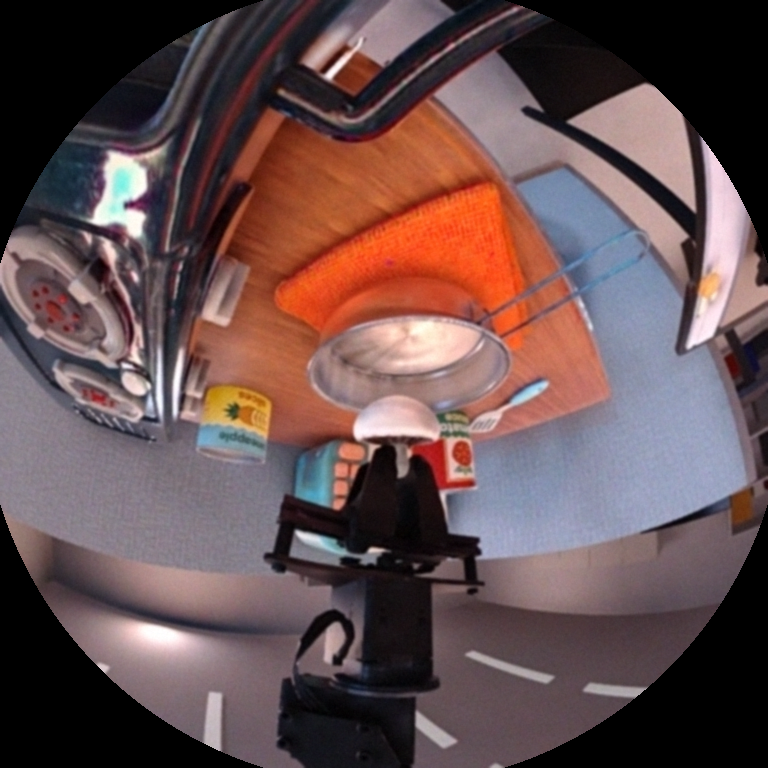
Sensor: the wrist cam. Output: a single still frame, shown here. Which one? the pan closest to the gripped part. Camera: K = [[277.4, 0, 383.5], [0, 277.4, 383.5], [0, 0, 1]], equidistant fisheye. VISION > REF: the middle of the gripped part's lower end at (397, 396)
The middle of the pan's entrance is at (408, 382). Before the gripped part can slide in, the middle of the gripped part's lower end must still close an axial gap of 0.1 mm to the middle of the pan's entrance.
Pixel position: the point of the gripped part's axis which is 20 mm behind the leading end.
(396, 433)
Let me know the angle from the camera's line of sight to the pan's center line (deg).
64°
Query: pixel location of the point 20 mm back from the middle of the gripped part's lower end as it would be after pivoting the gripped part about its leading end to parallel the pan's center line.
(398, 432)
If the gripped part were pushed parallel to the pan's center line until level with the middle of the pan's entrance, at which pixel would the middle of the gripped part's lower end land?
(397, 396)
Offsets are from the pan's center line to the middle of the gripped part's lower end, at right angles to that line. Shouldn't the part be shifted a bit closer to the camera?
Yes
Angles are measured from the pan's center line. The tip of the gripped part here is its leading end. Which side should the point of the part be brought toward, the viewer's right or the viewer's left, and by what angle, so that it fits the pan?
The viewer's left, 3°
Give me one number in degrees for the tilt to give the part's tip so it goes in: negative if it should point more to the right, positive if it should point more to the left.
+3°
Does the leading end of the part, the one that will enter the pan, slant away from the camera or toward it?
toward
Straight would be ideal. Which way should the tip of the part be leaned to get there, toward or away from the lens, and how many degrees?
Away from the lens, 7°
